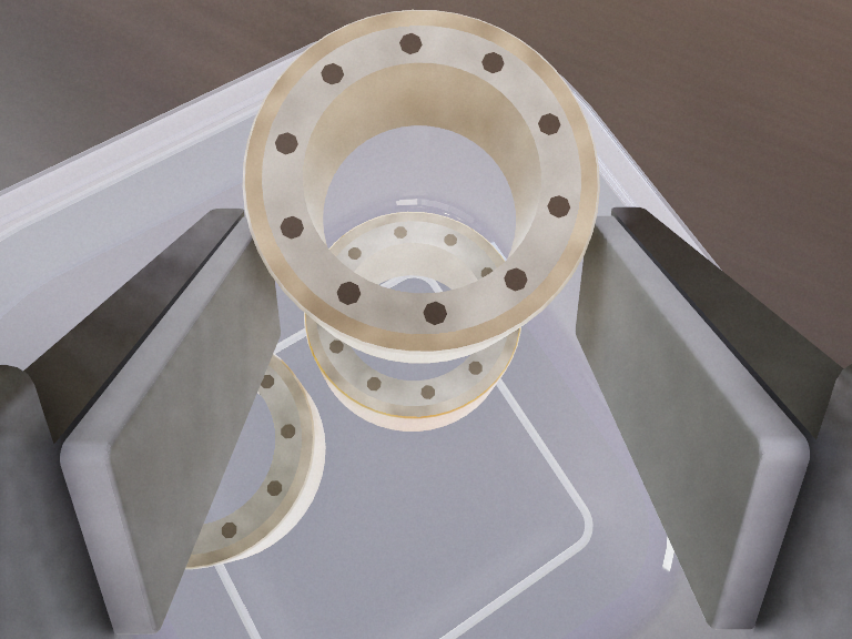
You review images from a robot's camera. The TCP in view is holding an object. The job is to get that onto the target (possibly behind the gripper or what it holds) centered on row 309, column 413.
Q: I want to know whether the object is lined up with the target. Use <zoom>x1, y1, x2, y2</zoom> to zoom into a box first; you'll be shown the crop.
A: <zoom>150, 50, 650, 550</zoom>
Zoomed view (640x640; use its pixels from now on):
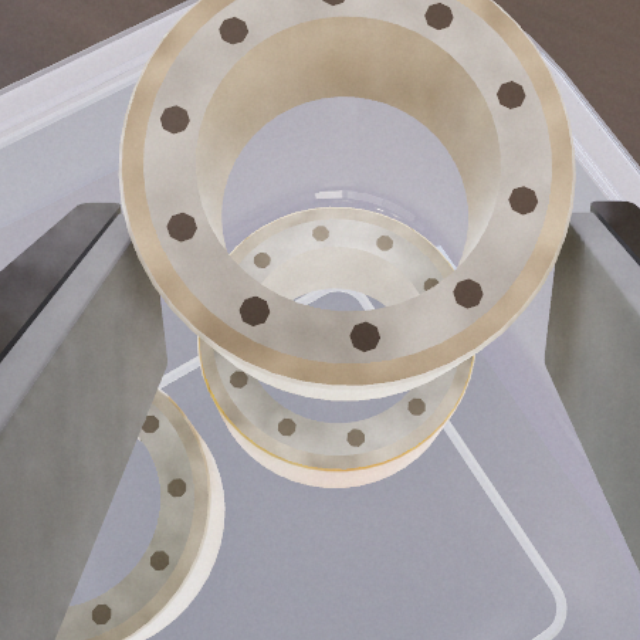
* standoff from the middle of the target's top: 32 mm
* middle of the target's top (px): [337, 331]
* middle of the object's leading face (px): [345, 215]
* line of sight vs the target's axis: 18 deg
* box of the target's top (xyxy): [196, 205, 477, 471]
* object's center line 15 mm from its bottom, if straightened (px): [350, 143]
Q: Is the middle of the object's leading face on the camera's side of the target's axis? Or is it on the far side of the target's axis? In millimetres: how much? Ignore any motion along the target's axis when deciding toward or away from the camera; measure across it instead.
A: far side, 3 mm
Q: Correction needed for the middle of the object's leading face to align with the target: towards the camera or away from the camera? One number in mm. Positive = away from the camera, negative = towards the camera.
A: -3
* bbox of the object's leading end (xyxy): [158, 39, 529, 400]
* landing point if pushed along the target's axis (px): [338, 312]
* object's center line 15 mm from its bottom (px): [348, 170]
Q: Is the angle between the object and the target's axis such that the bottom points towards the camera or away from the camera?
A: away
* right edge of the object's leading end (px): [530, 228]
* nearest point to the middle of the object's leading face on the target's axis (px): [343, 239]
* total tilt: 10 deg
